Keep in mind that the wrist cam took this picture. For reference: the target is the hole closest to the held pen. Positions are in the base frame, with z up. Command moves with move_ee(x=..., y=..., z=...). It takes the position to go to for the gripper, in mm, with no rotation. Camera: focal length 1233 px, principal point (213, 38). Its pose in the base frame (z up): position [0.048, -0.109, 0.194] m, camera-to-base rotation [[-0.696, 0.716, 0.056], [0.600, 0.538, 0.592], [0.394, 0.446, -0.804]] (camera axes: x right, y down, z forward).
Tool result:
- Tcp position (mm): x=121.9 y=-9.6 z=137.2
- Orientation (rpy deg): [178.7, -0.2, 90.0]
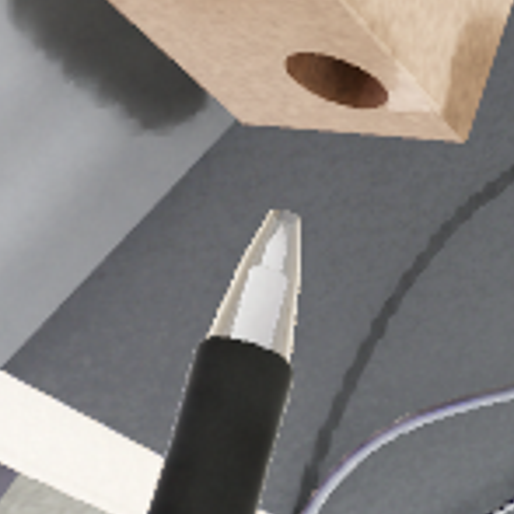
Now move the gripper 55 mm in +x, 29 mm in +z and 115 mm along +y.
move_ee(x=176.9, y=105.4, z=166.2)
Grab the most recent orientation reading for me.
[178.7, -0.2, 90.0]
